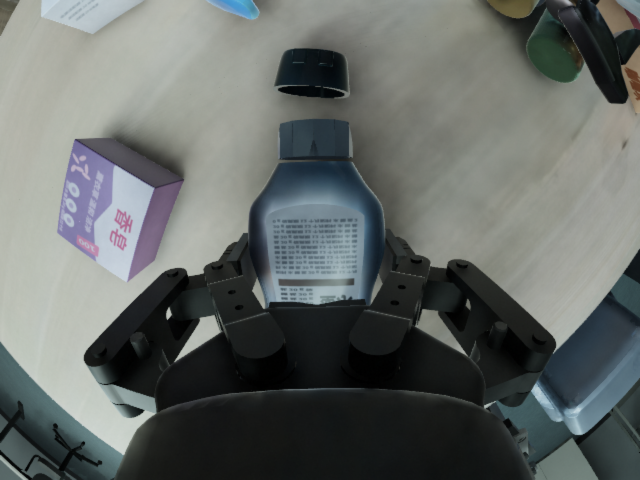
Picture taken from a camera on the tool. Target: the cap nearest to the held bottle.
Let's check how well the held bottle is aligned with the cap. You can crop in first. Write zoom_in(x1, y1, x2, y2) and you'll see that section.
zoom_in(130, 10, 500, 380)
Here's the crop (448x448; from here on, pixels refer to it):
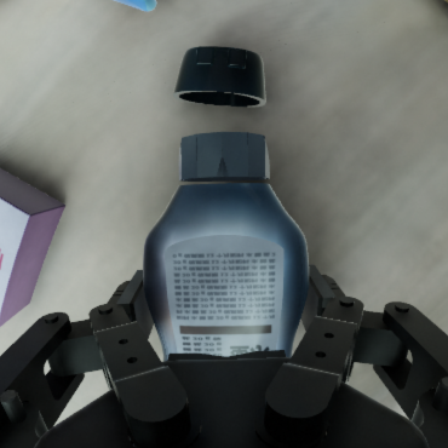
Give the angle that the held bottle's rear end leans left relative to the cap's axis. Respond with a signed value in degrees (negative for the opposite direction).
-6
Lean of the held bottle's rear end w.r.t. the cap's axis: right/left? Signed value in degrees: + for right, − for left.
+6
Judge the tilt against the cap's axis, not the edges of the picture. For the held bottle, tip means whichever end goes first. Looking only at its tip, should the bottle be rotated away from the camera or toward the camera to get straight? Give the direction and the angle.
Toward the camera, 7°
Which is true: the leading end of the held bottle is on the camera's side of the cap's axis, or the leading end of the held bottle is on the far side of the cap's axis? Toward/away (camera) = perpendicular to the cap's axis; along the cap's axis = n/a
camera's side
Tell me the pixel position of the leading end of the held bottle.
(223, 139)
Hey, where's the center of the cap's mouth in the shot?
(219, 99)
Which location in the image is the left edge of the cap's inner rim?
(178, 97)
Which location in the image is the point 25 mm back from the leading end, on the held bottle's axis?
(224, 202)
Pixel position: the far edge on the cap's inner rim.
(219, 105)
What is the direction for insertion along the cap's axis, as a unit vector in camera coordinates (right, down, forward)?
[0.09, -0.94, -0.34]
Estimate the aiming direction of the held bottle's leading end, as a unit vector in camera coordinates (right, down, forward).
[-0.02, -0.97, -0.23]
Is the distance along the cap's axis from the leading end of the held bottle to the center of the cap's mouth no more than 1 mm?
no
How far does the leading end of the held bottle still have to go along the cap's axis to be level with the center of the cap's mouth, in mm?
18 mm
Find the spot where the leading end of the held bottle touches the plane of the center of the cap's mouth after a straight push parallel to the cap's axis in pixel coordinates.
(227, 94)
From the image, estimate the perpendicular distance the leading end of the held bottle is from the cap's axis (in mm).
14
